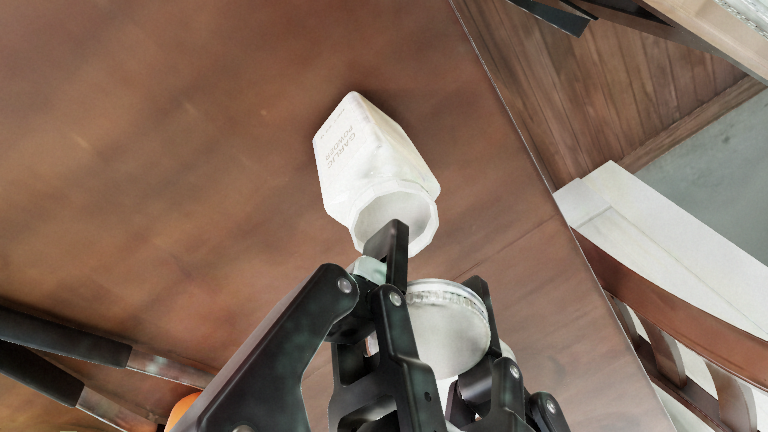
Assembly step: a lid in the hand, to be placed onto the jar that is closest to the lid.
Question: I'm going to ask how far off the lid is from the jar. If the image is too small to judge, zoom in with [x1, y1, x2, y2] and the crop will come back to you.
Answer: [270, 100, 560, 390]
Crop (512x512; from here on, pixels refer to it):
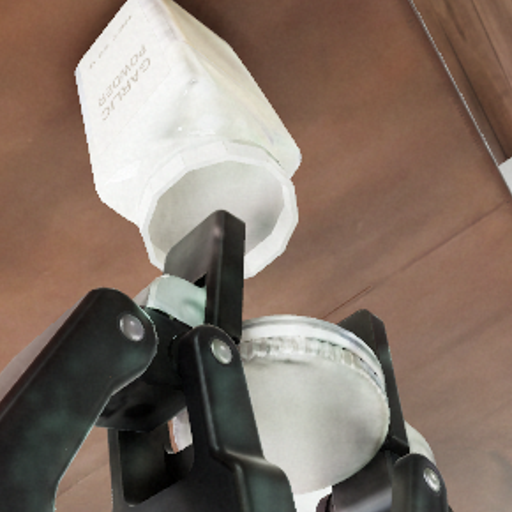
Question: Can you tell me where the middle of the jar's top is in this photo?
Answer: (221,225)
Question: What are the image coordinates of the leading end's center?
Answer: (276,394)
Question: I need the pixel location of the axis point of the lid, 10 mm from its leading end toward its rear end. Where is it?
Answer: (281,432)
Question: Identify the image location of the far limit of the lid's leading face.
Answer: (301,460)
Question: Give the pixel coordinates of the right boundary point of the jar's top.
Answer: (296,195)
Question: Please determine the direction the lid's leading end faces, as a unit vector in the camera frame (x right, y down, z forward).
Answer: [-0.01, -0.54, 0.84]
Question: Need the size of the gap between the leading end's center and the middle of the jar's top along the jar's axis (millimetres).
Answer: 39 mm
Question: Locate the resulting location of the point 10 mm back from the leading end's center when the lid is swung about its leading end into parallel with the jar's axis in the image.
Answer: (291,432)
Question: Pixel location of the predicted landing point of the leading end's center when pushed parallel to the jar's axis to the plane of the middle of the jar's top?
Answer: (229,274)
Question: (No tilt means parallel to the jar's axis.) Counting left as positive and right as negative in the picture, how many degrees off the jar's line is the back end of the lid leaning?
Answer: 10.5°
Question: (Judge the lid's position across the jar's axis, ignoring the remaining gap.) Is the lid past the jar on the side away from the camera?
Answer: Yes
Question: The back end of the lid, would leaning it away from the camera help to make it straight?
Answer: Yes
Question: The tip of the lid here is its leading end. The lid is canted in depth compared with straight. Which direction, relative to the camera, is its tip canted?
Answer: Away from the camera
